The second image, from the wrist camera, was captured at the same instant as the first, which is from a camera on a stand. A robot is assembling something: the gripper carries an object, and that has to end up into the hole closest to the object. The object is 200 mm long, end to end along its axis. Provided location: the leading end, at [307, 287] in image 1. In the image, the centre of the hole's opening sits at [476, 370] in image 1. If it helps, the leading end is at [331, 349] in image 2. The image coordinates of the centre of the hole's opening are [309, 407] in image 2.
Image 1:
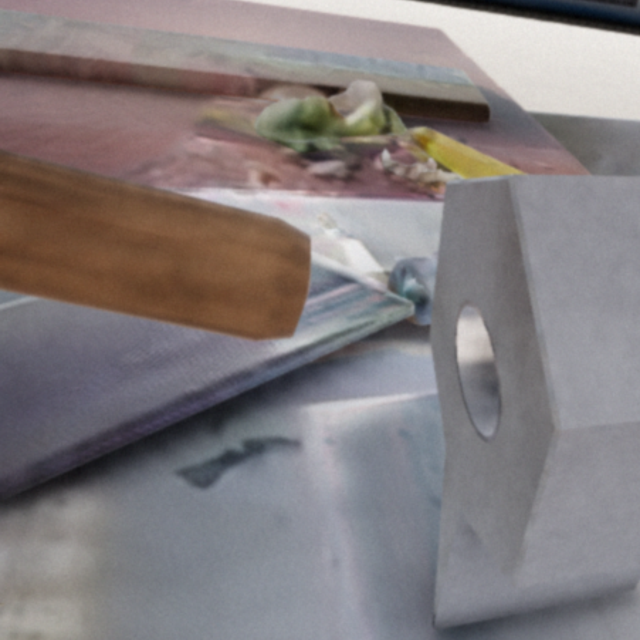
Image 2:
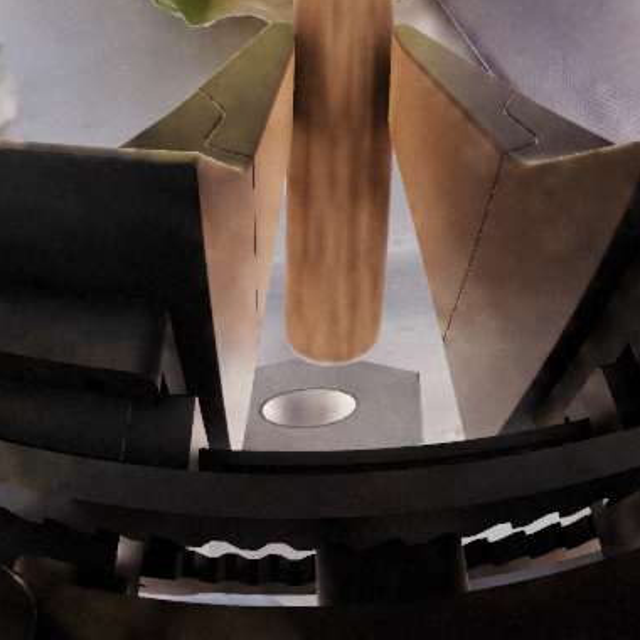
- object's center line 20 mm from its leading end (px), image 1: [149, 251]
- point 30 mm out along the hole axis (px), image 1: [268, 386]
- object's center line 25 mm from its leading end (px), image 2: [335, 262]
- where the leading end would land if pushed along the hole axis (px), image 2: [338, 429]
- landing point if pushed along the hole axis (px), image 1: [470, 281]

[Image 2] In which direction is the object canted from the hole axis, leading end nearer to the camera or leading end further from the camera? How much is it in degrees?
15 deg further

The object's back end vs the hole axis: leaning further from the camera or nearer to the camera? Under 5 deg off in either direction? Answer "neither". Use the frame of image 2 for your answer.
nearer

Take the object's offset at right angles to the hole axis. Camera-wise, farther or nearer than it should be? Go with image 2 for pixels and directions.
Nearer

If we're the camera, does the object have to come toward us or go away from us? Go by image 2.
away from us

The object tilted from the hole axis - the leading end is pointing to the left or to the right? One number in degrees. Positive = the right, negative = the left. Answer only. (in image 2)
-5

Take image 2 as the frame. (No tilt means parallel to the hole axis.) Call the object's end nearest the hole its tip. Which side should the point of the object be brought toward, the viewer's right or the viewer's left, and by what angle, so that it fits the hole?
The viewer's right, 5°
